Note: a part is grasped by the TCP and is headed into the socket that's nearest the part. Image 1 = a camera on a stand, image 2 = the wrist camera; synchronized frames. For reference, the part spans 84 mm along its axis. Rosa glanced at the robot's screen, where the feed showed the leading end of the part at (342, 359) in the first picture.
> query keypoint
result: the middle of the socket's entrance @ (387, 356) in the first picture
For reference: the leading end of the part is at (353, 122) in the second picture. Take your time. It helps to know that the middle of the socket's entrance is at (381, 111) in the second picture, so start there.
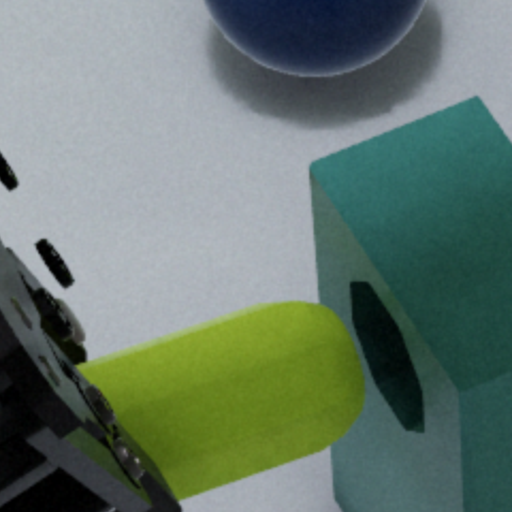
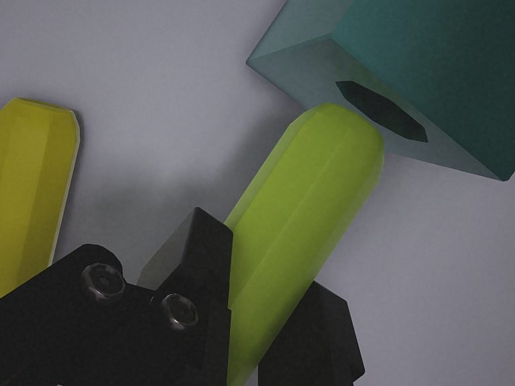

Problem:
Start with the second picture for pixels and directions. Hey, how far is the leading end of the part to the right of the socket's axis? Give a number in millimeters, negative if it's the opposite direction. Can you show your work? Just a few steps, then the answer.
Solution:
Leading end at (353, 122), socket at (381, 111)
Gap along the axis ≈ 4.6 mm
Pushed straight in, it lands at (367, 102)
Its miss has a component of 16.6 px to the left
Scale that way ≈ 5.28 px/mm
Offset = 16.6 / 5.28 = 3.1 mm
Answer: -3.1

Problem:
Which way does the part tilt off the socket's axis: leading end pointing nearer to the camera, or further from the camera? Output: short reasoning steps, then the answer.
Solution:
If it were straight, the part would be seen about 79° from end-on
It's seen about 75° from end-on
Its back end leans 79 - 75 = 4° nearer to the camera, so its leading end points further from the camera
Answer: Further

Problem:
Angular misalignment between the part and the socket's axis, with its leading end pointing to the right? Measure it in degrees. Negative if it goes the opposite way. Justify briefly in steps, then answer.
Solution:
Leading end at (353, 122)
30 mm back along its center line: (266, 253)
If it were straight, that would be at (264, 251)
The difference has a component of 3.5 px to the right
At about 5.23 px/mm, that's 3.5 / 5.23 = 0.7 mm
Its back end leans asin(0.7 / 30) = 1° that way, so its leading end points to the left
Answer: -1
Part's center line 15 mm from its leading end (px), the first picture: (230, 397)
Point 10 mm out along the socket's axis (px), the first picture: (313, 387)
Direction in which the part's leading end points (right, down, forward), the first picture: [0.90, -0.32, 0.29]
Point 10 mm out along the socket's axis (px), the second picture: (350, 155)
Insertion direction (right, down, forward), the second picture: [0.57, -0.82, -0.05]
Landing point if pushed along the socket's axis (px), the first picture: (376, 344)

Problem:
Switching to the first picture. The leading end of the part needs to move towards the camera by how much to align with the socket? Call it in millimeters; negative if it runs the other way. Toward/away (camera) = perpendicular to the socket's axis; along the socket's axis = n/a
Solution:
+2.6

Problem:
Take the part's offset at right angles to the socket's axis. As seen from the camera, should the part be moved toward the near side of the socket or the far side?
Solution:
near

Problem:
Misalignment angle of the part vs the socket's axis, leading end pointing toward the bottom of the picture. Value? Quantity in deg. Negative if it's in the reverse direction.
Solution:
+3

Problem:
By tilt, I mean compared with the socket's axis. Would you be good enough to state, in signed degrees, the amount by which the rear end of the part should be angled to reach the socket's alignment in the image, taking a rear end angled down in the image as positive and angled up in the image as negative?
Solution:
+3°
